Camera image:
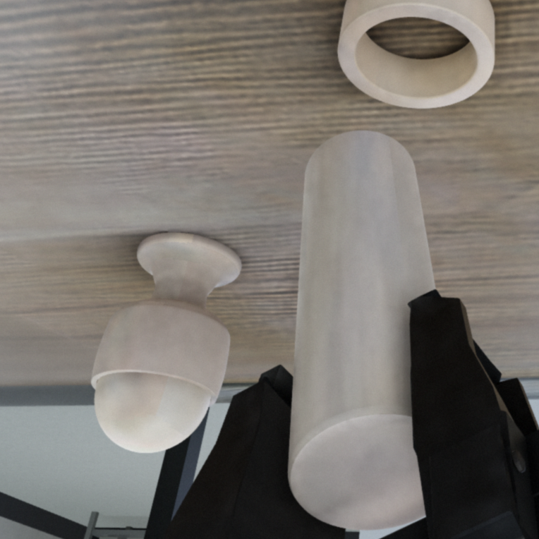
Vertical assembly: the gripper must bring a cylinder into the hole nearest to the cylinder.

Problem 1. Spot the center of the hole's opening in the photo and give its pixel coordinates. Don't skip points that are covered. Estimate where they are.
[415, 61]
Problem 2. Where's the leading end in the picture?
[360, 177]
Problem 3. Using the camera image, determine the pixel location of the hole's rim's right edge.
[476, 68]
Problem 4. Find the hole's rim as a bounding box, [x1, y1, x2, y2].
[354, 18, 476, 99]
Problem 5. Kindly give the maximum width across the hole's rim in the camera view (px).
122 px
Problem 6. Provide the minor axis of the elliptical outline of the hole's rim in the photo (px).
81 px
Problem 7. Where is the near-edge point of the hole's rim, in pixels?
[421, 18]
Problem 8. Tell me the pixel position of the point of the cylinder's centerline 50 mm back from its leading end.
[367, 308]
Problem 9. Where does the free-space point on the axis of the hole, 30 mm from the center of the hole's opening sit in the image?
[407, 157]
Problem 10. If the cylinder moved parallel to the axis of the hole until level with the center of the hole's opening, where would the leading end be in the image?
[368, 112]
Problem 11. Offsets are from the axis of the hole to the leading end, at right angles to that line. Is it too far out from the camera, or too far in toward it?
Too far out from the camera, 24.0 mm.
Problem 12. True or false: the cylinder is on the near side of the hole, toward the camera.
False
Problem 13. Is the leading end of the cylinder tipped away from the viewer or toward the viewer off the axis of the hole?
Away
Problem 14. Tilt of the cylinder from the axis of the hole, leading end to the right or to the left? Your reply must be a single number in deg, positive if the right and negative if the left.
-6
